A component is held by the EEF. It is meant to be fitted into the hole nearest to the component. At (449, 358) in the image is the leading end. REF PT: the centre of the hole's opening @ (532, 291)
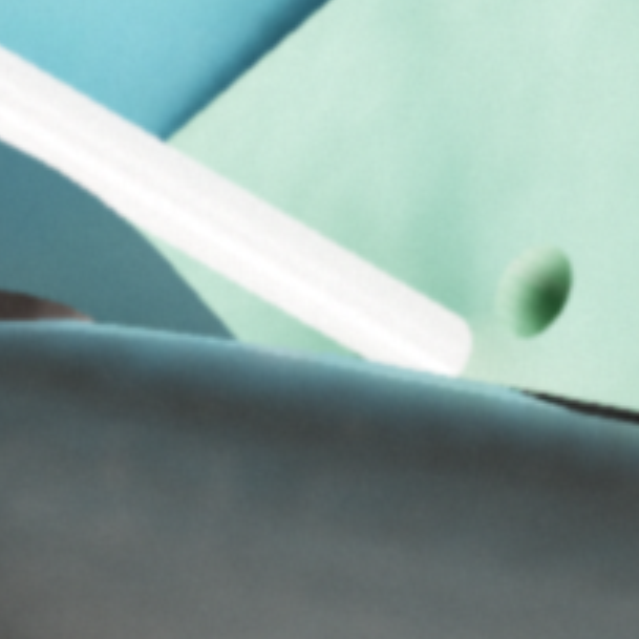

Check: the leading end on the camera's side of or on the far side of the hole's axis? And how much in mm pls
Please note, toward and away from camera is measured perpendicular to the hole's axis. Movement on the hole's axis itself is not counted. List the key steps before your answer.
Leading end at (449, 358), hole at (532, 291)
Gap along the axis ≈ 0.3 mm
Pushed straight in, it lands at (452, 360)
Its miss has a component of 39.6 px away from the camera
Scale that way ≈ 12.72 px/mm
Offset = 39.6 / 12.72 = 3.1 mm
So: far side, 3.1 mm

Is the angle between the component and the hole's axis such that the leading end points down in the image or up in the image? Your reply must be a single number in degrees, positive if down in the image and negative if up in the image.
+3

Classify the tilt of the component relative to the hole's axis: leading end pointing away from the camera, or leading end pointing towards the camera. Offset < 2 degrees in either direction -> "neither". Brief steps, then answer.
If it were straight, the component would be seen about 48° from end-on
It's seen about 56° from end-on
Its rear end leans 56 - 48 = 8° away from the camera, so its leading end points towards the camera
So: towards

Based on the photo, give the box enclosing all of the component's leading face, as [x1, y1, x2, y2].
[420, 321, 477, 395]

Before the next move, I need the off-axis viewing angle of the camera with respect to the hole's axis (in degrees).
47 degrees

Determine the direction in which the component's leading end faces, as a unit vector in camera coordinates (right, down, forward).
[0.74, 0.47, 0.48]

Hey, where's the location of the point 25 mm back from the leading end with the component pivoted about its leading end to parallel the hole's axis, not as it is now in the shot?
(106, 184)

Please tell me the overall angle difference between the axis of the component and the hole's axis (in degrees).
8 degrees
